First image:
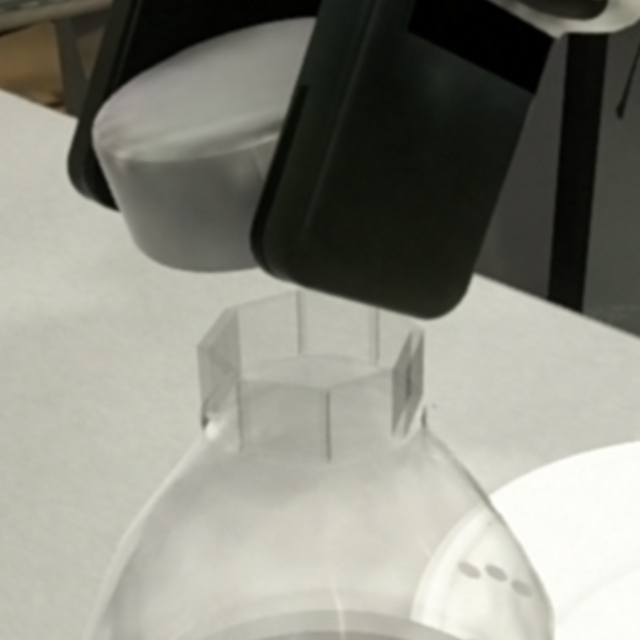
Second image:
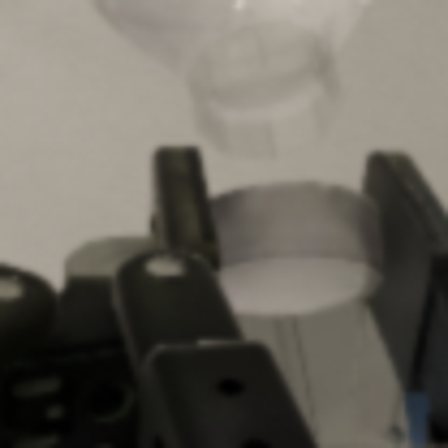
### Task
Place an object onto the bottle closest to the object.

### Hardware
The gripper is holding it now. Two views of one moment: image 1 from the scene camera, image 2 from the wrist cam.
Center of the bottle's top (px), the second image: (270, 116)
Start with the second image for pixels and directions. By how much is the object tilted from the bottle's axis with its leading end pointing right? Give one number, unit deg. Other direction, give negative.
8
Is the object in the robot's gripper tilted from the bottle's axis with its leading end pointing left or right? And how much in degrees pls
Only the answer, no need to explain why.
Right, 8 deg
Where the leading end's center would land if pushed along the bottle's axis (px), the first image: (283, 347)
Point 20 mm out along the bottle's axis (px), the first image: (305, 157)
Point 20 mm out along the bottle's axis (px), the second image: (292, 218)
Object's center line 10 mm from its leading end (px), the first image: (246, 100)
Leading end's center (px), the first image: (276, 194)
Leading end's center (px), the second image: (283, 215)
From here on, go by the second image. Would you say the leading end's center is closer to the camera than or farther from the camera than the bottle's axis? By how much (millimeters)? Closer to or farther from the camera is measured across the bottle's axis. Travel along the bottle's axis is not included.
Farther, 3.3 mm
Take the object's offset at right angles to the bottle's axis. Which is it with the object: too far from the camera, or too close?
Too far from the camera, 3.3 mm.
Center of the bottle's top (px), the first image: (311, 338)
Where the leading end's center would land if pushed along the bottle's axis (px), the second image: (265, 130)
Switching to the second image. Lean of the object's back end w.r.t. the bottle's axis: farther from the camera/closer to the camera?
Farther
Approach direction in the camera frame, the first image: [0.01, 0.85, 0.53]
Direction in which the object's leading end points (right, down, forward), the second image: [0.03, -0.86, 0.51]
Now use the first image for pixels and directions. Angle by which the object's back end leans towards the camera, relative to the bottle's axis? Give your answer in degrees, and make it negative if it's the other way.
5
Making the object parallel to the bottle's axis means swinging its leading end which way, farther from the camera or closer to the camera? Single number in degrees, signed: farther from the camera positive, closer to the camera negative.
-5
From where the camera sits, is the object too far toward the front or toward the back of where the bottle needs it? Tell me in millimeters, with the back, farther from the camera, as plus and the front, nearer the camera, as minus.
-1.8 mm
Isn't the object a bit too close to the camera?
Yes
